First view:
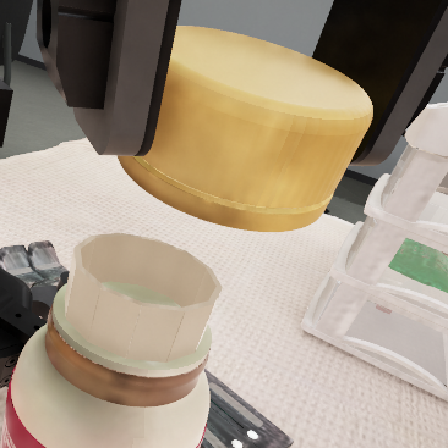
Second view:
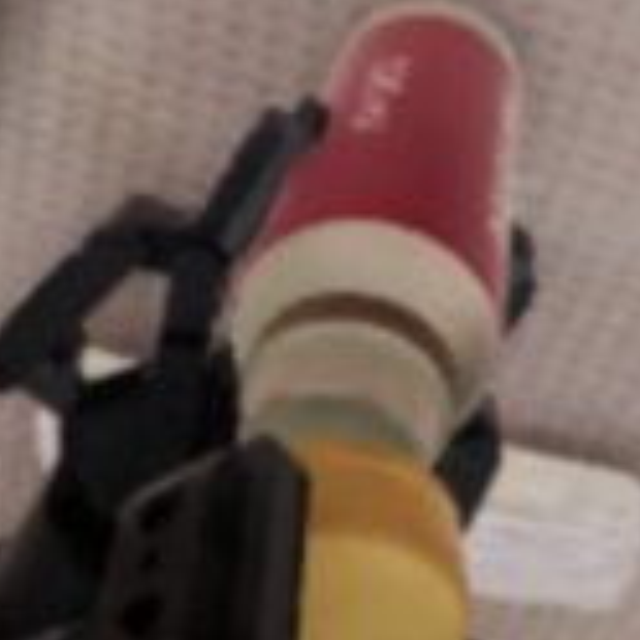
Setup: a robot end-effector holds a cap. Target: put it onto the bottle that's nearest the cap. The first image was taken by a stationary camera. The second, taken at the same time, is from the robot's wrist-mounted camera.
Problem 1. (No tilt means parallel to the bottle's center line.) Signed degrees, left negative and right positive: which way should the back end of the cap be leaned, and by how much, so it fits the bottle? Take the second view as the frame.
-11°

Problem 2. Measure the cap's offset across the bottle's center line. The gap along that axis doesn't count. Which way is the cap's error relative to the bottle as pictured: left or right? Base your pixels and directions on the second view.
Right

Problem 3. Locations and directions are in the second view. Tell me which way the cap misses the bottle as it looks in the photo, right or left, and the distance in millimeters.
Right, 2 millimeters

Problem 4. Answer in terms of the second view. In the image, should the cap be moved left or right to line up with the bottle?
Left

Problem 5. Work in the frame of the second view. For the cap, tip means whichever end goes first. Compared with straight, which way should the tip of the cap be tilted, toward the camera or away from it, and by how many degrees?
Toward the camera, 2°

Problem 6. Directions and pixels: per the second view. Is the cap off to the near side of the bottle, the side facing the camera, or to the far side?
near

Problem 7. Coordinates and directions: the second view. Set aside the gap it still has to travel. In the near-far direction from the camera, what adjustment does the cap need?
Move it farther from the camera.
